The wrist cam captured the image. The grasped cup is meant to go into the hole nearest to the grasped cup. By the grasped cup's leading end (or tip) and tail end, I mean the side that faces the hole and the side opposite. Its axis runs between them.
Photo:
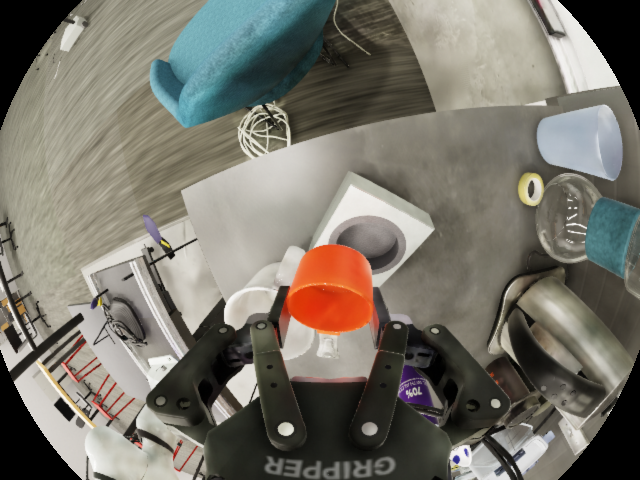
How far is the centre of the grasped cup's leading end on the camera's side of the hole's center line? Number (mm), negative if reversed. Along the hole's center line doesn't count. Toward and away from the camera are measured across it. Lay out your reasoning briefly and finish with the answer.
Leading end at (335, 270), hole at (367, 248)
Gap along the axis ≈ 43.9 mm
Pushed straight in, it lands at (340, 232)
Its miss has a component of 15.1 px towards the camera
Scale that way ≈ 0.9 px/mm
Offset = 15.1 / 0.9 = 16.8 mm
=> 16.8
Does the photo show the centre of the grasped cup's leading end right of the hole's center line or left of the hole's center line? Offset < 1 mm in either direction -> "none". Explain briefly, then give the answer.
Leading end at (335, 270), hole at (367, 248)
Gap along the axis ≈ 43.9 mm
Pushed straight in, it lands at (340, 232)
Its miss has a component of 27.7 px left
Scale that way ≈ 1.16 px/mm
Offset = 27.7 / 1.16 = 23.9 mm
=> Left
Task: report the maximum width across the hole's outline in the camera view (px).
63
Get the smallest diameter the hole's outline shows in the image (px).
48
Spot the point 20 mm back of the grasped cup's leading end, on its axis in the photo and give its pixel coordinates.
(332, 292)
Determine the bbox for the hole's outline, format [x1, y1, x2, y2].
[335, 222, 398, 270]
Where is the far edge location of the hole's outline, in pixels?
(364, 270)
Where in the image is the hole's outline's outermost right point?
(398, 250)
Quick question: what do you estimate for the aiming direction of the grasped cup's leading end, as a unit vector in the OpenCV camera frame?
[0.15, -0.63, 0.76]
